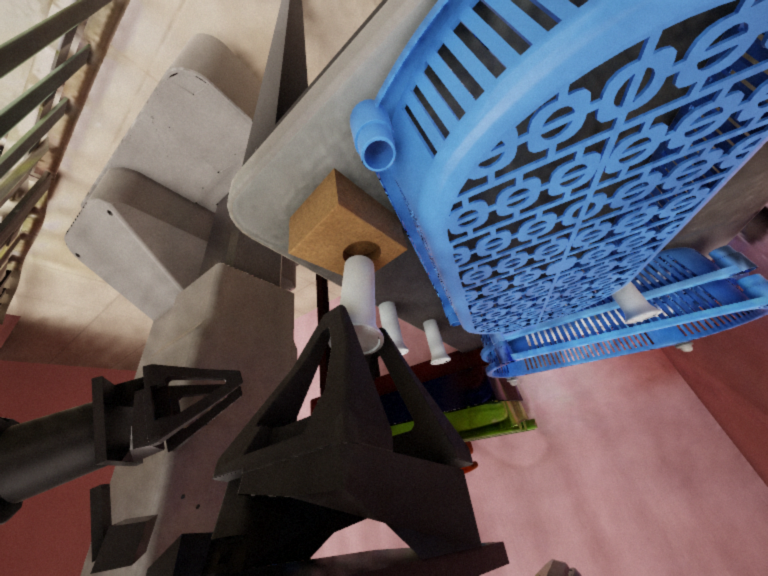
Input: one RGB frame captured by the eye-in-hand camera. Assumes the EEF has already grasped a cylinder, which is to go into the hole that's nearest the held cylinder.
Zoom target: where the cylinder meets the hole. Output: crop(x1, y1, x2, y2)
crop(290, 190, 460, 360)
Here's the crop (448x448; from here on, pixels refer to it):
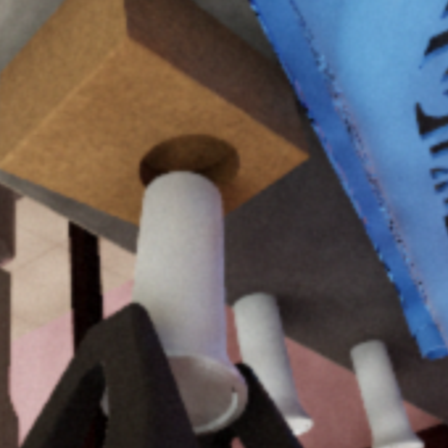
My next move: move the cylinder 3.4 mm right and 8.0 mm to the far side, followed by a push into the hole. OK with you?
No. That move goes the wrong way. Tilt the cylinder's rear end 7° right and 15° to the far side, pivoting on its leading end. Shift the cylinder 3.4 mm right and 8.0 mm to the near side. Then slide it straight in.
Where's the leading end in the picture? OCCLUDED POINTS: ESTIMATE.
[183, 202]
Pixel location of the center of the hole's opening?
[190, 169]
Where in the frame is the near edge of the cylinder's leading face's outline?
[179, 170]
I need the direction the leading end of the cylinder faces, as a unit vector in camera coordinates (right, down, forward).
[-0.04, -0.70, 0.72]
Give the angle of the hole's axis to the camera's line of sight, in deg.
51
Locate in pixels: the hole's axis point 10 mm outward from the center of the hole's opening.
[194, 198]
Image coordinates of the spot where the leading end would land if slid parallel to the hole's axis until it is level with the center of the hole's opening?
[181, 188]
